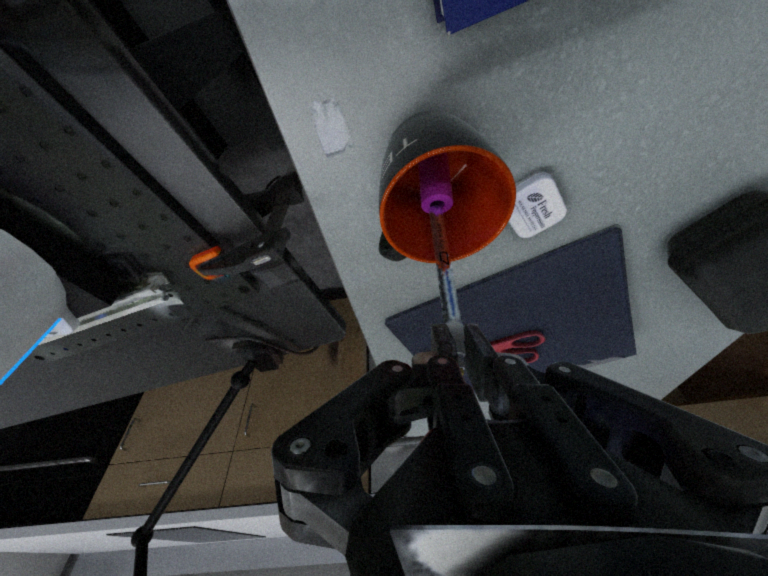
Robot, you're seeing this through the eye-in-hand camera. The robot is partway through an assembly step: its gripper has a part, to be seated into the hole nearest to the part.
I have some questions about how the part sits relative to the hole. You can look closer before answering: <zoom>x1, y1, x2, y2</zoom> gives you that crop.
<zoom>370, 180, 470, 280</zoom>
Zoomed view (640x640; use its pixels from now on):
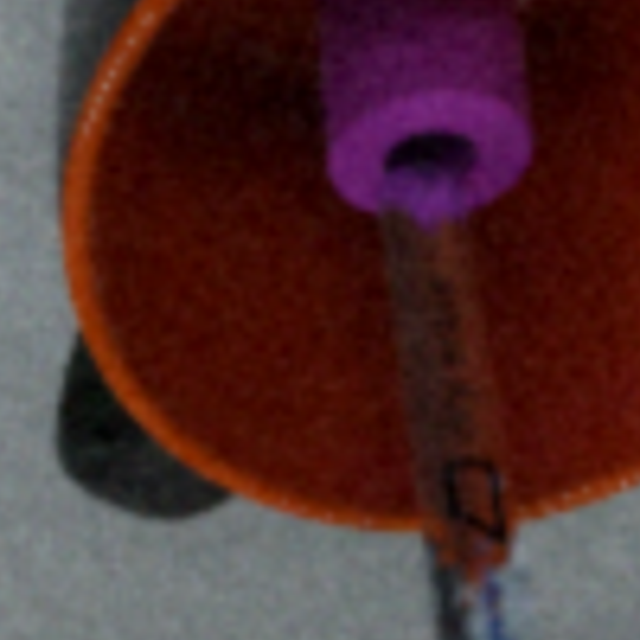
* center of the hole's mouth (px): (430, 160)
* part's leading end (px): (418, 190)
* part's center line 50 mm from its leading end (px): (468, 514)
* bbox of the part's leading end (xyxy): [376, 156, 461, 223]
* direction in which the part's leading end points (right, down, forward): [0.00, -0.81, 0.59]
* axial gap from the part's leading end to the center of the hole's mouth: 2.3 mm
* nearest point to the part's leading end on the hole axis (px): (431, 176)
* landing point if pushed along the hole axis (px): (417, 174)
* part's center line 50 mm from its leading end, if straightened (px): (454, 581)
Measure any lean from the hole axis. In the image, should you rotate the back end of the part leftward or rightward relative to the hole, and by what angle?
Leftward, 2°
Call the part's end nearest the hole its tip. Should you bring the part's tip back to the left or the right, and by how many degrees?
The right, 2°
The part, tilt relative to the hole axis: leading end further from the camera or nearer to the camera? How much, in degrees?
further, 14 deg
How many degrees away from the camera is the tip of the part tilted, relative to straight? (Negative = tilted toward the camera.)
14°
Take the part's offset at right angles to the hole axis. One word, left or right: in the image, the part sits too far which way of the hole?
left
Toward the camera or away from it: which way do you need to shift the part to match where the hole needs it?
Toward
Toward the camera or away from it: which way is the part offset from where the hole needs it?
Away
